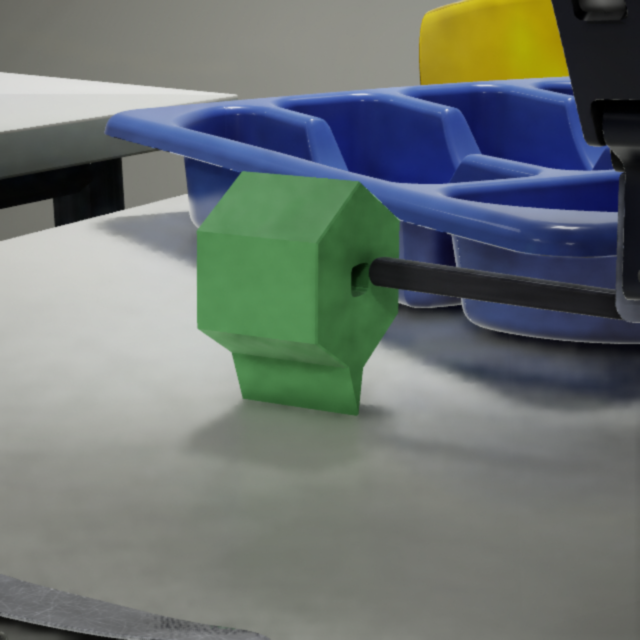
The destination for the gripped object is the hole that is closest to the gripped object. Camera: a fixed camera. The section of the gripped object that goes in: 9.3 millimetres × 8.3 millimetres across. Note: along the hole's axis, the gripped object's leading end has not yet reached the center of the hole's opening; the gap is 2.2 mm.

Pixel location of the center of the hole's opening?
[359, 279]
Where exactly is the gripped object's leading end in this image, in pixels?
[374, 270]
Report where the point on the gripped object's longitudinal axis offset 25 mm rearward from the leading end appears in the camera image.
[453, 282]
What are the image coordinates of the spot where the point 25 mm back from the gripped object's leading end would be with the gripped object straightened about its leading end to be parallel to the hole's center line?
[453, 278]
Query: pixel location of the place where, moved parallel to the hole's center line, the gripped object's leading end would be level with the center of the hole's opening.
[367, 269]
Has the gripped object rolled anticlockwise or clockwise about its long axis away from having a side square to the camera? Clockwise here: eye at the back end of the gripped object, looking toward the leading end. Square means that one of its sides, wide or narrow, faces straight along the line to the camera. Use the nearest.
Anticlockwise
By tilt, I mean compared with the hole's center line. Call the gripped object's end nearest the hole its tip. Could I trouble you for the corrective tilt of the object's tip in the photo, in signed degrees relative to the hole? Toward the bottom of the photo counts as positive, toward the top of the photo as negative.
+2.1°
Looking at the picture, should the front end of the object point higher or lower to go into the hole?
lower
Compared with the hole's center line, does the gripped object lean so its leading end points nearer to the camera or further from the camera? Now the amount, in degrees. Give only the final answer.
0.7° nearer
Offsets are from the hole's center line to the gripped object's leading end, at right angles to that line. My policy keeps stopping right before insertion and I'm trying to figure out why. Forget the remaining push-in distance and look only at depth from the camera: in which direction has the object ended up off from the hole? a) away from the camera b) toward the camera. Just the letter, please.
a
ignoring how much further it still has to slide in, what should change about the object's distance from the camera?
make it closer
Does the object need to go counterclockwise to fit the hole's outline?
Yes
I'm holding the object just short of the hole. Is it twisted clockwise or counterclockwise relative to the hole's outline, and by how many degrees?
Clockwise, 5.8 degrees.
